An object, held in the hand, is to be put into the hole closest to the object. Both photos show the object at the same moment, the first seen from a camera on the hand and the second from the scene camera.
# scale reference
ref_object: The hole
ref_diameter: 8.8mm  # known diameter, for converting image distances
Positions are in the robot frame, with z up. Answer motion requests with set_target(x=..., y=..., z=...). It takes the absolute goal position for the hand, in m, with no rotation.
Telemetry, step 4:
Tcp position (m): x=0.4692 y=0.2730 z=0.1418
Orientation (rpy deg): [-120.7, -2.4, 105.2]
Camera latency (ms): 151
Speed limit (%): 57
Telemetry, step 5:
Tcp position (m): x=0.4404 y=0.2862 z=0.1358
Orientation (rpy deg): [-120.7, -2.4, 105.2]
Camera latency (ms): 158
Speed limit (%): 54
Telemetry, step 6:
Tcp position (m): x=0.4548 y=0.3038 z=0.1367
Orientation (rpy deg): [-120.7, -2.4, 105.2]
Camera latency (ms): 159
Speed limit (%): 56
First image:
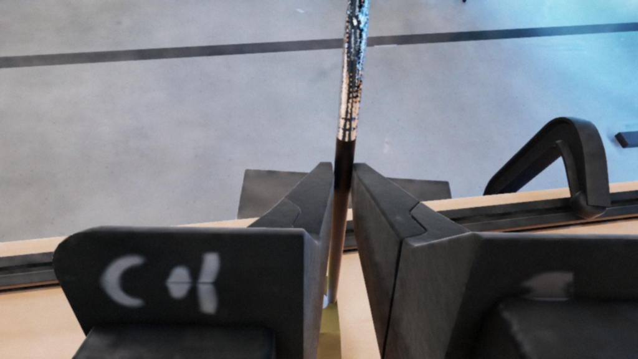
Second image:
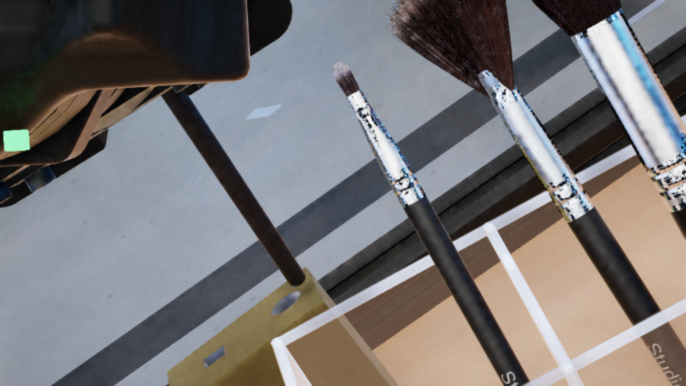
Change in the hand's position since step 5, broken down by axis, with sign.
x=0.0144 y=0.0176 z=0.0009
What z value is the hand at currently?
0.1367
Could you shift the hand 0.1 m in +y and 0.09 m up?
set_target(x=0.4548, y=0.4038, z=0.2267)
